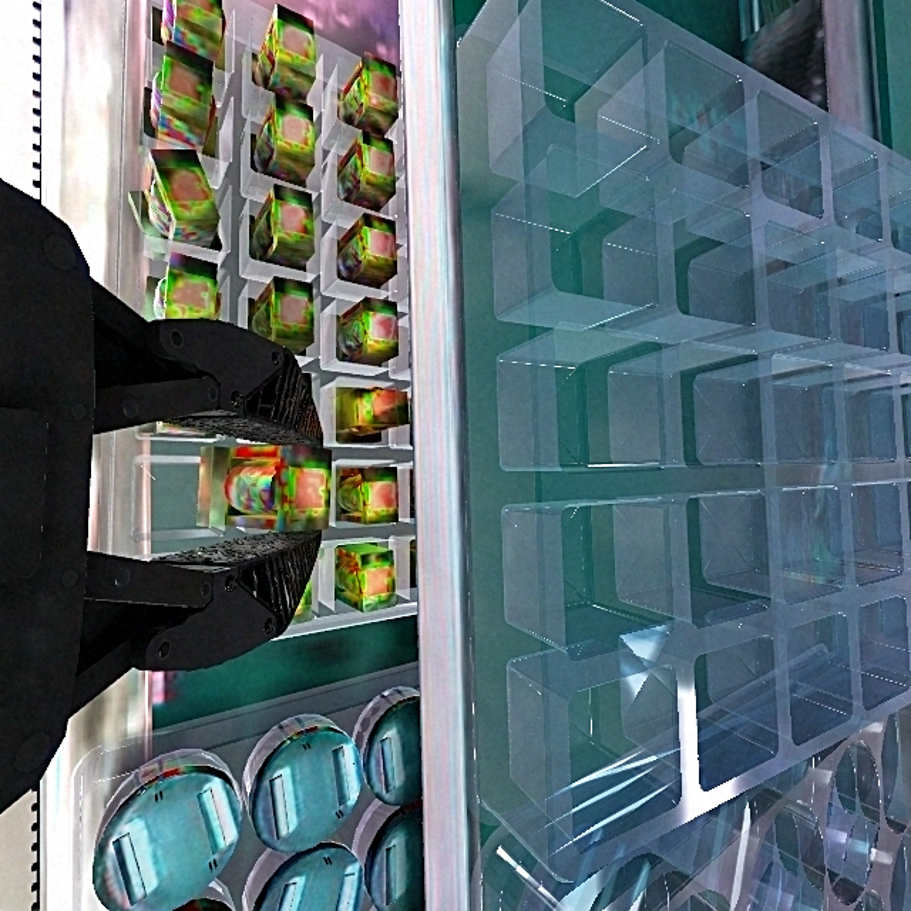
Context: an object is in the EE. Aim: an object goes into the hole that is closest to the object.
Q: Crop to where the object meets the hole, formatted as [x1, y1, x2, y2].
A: [110, 340, 380, 610]
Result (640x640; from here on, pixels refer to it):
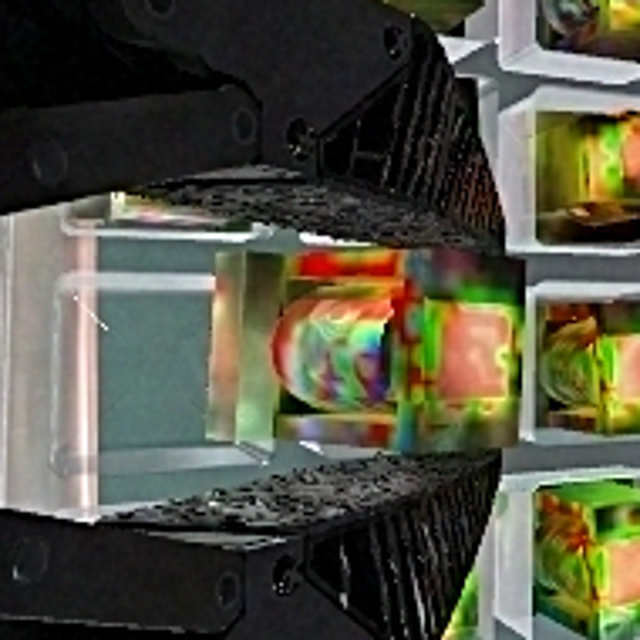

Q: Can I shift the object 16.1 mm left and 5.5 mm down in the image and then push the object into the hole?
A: Not yet. Swing the object's tail end 22 degrees left, pivoting on its leading end. Then make that move, and slide it straight in.

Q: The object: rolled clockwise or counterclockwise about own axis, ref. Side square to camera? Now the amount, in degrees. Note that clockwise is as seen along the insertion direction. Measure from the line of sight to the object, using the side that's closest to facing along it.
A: 0 degrees

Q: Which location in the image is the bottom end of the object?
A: (288, 346)

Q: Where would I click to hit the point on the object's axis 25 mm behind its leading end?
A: (372, 348)

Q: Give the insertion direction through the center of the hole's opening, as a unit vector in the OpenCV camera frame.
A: [-0.56, 0.05, 0.82]

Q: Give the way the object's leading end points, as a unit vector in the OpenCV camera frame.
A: [-0.84, 0.02, 0.55]

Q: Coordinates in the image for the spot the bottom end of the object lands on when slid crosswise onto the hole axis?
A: (190, 377)
